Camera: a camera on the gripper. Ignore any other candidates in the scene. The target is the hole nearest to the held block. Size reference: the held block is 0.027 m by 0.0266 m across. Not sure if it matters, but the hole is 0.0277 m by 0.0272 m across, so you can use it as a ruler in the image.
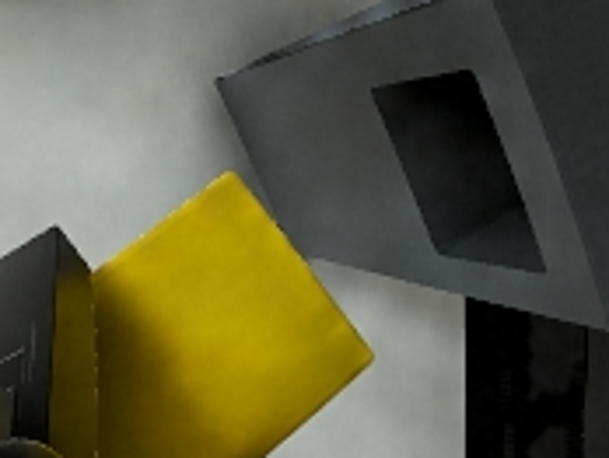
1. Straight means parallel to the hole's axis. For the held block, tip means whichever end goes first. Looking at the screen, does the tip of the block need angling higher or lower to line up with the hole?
Lower

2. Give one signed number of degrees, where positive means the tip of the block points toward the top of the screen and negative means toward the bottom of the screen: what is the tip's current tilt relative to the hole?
11

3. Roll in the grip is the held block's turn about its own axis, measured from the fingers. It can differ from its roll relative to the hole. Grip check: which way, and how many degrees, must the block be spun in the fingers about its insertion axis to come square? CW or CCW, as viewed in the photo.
CW 27°

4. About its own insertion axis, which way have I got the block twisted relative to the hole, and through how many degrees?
Counterclockwise, through 14 degrees.

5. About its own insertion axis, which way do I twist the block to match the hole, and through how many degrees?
Clockwise, through 14 degrees.

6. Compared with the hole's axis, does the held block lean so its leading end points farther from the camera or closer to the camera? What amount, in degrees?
farther, 5 deg

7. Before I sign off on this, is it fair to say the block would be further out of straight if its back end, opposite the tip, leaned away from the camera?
No

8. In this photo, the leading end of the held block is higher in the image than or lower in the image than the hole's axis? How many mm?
lower, 0.5 mm
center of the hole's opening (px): [453, 173]
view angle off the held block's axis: 71 deg
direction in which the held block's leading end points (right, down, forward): [0.79, -0.57, 0.25]
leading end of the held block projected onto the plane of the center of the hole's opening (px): [455, 177]
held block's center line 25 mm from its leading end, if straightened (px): [88, 374]
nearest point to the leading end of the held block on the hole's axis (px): [269, 276]
